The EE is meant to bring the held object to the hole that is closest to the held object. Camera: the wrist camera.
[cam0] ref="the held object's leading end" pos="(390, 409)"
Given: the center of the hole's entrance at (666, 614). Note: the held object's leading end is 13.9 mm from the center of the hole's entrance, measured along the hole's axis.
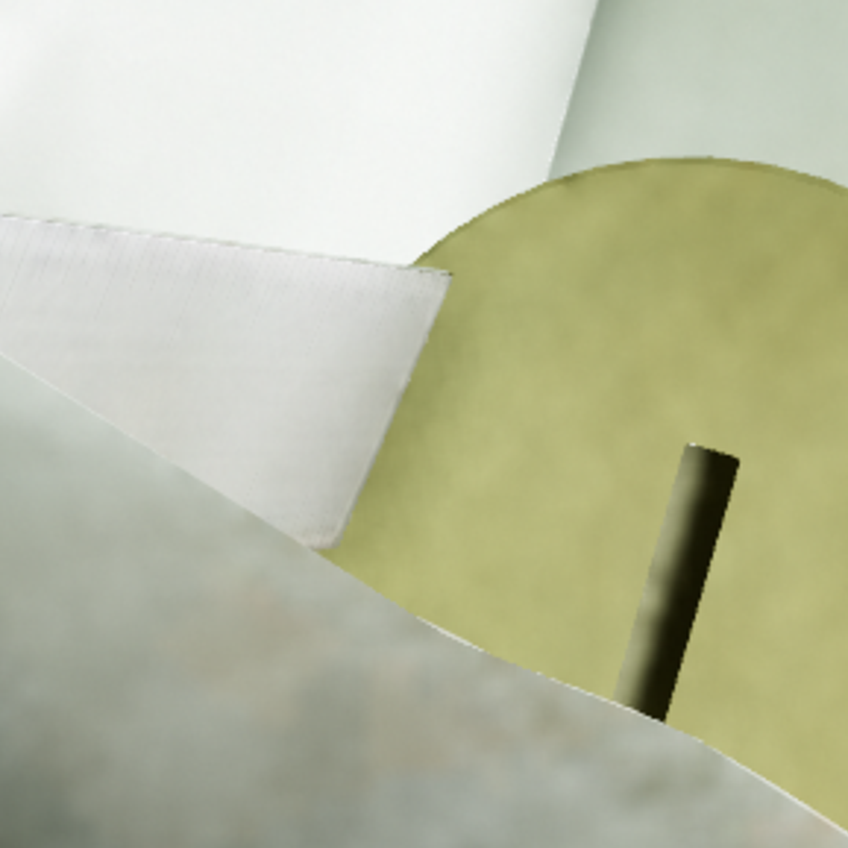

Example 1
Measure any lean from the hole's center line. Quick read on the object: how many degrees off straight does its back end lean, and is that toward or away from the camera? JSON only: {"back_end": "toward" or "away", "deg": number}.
{"back_end": "toward", "deg": 4}

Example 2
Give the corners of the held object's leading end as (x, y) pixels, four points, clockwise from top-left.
(443, 269), (455, 274), (338, 548), (326, 542)

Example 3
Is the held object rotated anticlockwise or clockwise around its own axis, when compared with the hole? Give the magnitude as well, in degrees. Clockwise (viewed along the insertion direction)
Clockwise, 8°

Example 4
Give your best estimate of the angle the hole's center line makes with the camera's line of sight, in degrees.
19°

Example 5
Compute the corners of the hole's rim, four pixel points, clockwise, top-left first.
(686, 441), (741, 458), (646, 786), (592, 766)

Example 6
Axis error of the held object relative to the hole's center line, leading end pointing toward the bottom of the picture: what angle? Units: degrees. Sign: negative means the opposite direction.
-2

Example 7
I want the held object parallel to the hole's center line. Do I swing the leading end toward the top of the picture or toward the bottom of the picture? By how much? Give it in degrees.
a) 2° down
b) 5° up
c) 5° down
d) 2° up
a

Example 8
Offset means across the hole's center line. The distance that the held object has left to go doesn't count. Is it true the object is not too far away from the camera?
No

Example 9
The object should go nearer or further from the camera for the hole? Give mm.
Nearer, 19.8 mm.

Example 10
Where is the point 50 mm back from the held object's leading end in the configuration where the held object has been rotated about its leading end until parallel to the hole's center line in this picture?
(90, 386)

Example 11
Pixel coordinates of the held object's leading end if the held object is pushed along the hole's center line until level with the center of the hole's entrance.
(454, 414)

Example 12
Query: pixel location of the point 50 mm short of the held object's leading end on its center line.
(139, 411)

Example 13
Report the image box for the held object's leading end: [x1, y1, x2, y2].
[326, 269, 455, 548]

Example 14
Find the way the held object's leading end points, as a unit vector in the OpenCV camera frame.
[0.34, 0.00, 0.94]
